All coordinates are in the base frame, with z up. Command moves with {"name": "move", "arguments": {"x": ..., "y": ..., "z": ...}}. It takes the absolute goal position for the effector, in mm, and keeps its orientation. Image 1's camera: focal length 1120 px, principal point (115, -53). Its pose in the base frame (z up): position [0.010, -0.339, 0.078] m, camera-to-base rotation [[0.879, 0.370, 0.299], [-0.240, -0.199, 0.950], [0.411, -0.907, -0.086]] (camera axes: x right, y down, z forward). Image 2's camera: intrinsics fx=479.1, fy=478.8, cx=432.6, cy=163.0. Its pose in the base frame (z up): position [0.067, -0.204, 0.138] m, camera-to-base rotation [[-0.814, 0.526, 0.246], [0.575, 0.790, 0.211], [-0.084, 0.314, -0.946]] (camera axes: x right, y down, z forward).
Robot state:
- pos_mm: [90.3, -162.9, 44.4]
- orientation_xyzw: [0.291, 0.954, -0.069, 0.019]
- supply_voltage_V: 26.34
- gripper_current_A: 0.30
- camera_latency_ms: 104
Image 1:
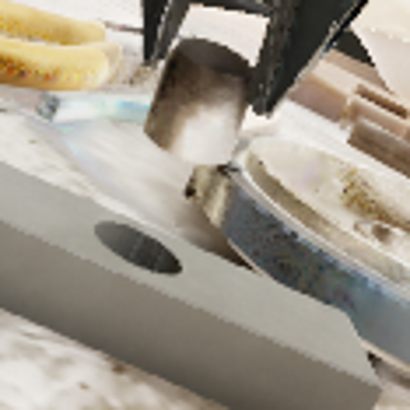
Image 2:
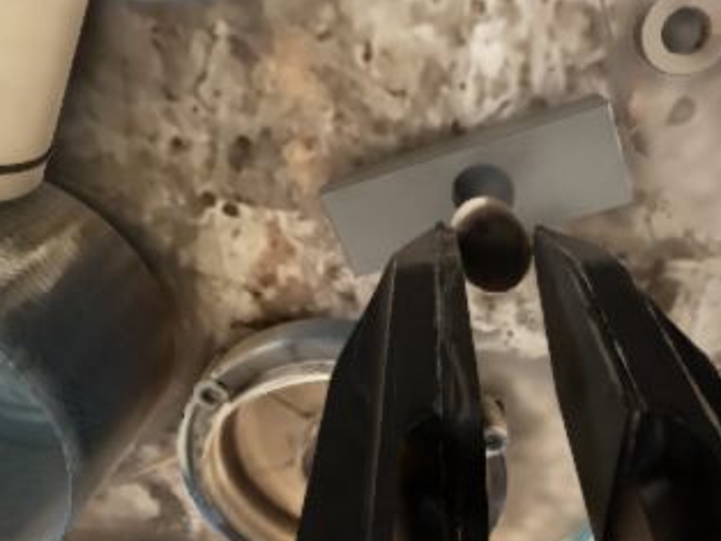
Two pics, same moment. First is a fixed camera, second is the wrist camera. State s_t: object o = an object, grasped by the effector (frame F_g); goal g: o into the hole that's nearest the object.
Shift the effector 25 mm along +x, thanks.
{"name": "move", "arguments": {"x": 115.3, "y": -162.9, "z": 44.4}}
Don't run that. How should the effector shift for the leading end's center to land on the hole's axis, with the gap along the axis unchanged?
{"name": "move", "arguments": {"x": 90.0, "y": -163.7, "z": 44.4}}
